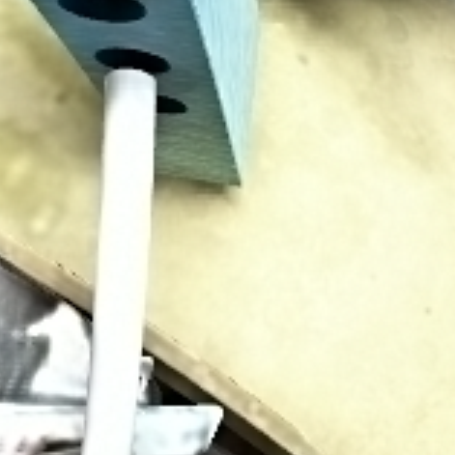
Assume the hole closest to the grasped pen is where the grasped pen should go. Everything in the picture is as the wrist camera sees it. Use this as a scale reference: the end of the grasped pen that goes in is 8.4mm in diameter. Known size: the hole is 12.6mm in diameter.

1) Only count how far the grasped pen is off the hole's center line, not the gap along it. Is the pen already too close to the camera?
No

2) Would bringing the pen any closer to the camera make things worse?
No

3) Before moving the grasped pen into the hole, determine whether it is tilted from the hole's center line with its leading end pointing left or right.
left

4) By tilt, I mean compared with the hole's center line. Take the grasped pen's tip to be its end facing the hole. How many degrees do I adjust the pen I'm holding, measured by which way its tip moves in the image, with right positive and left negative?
4°

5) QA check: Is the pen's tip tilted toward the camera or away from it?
The tip is tilted 6° away from the camera.

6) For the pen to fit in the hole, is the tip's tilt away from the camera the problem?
Yes

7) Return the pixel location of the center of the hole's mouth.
(132, 61)

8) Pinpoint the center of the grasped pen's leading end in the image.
(130, 77)

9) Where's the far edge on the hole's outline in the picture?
(131, 72)

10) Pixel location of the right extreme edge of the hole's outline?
(170, 68)

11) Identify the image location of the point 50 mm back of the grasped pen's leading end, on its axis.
(114, 351)

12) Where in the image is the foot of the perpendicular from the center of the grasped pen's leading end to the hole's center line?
(131, 71)

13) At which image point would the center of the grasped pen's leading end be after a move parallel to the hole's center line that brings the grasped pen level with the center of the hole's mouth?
(132, 67)
